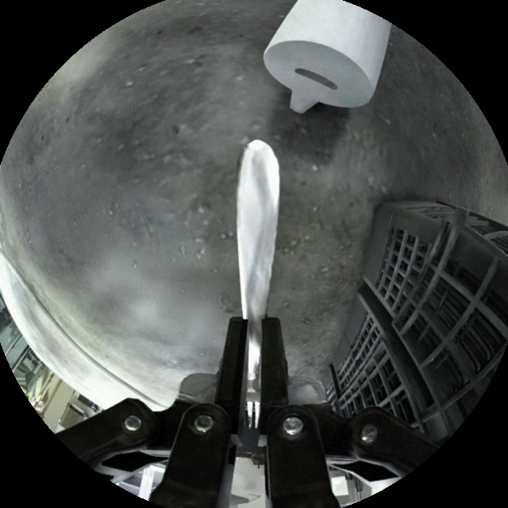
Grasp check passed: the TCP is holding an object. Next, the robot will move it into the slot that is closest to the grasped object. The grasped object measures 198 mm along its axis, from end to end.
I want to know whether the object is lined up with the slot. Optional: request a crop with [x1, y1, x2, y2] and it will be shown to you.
[120, 40, 430, 350]
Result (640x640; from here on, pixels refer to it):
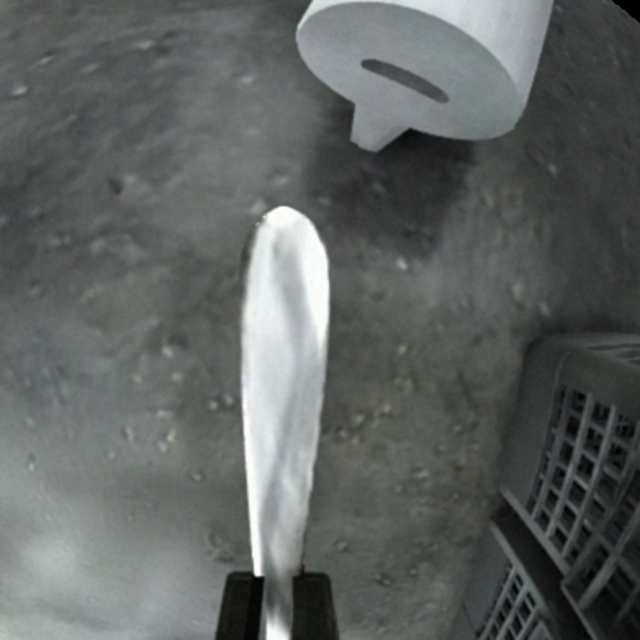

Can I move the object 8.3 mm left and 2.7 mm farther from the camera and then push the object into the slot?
No. That move goes the wrong way. Swing the object's back end 20.0° left, pivoting on its leading end. Move the object 8.3 mm right and 2.7 mm farther from the camera. Then guide it straight in.
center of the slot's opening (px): (406, 78)
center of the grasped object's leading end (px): (284, 209)
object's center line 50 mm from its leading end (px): (279, 526)
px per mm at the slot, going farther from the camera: 3.2
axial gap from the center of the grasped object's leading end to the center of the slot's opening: 28.7 mm
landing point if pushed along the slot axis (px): (356, 49)
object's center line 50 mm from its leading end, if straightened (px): (180, 509)
